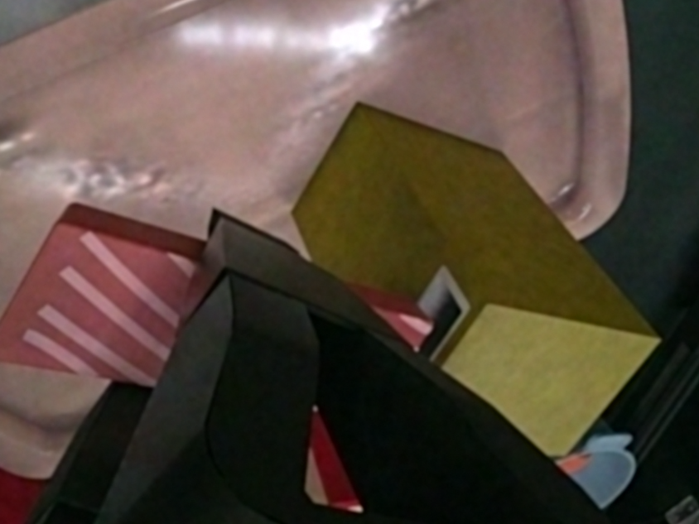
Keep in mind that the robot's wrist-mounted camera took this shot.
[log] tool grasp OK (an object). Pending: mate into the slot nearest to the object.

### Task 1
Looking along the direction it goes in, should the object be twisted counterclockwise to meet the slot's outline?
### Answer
No.

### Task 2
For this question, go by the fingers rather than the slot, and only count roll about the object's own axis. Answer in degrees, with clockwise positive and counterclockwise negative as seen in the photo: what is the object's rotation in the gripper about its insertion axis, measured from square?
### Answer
-13°

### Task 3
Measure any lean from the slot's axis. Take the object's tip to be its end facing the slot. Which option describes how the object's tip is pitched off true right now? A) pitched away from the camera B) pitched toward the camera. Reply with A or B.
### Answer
A

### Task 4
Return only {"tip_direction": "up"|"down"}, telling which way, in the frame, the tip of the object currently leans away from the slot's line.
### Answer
{"tip_direction": "down"}

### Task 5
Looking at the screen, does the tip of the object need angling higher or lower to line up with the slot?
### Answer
Higher

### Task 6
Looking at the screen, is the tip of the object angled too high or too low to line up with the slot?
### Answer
Too low

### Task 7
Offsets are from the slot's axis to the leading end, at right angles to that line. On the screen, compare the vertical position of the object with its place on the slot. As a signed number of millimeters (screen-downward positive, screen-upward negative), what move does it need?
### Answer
-4.6 mm

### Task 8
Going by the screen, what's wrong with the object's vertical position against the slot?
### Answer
It's low

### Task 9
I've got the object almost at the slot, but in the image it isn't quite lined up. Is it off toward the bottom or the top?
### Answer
bottom
